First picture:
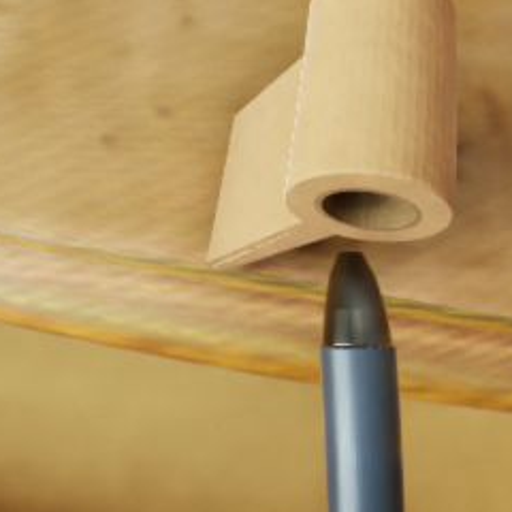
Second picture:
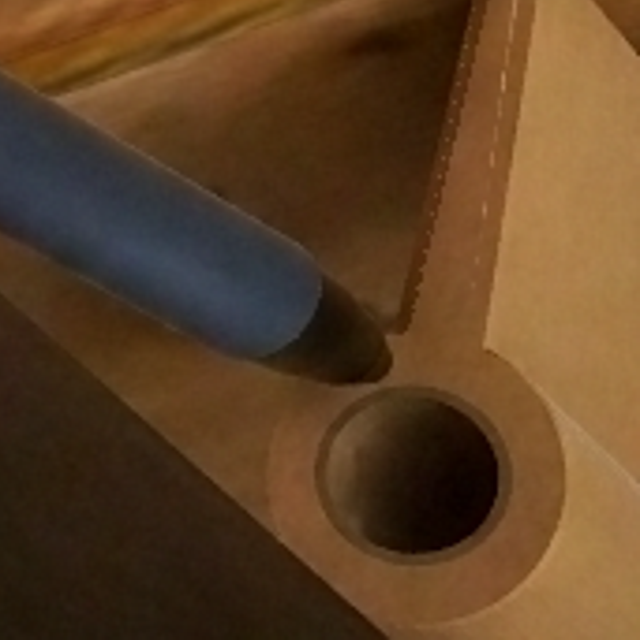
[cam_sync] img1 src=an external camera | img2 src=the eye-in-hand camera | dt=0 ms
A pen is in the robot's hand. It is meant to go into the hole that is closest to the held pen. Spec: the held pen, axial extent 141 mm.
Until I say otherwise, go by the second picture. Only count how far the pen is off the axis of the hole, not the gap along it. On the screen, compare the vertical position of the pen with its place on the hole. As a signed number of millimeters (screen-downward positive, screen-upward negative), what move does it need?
+7 mm

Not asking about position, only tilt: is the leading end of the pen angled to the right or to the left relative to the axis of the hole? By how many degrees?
13° right

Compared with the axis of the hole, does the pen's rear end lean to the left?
Yes

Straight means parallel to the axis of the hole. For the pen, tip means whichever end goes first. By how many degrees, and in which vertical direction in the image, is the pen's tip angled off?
6° down

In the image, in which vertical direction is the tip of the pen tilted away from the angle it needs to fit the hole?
Down
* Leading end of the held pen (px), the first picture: [349, 251]
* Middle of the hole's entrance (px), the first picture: [368, 211]
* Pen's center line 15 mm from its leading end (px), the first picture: [358, 367]
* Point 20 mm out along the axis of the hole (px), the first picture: [346, 374]
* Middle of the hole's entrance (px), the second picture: [411, 473]
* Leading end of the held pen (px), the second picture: [376, 364]
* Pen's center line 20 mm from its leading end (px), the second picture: [184, 254]
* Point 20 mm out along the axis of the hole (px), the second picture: [286, 368]
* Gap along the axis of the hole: 3 mm
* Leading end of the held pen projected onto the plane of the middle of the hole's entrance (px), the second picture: [394, 380]
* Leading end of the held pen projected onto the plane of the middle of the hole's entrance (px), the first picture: [351, 228]
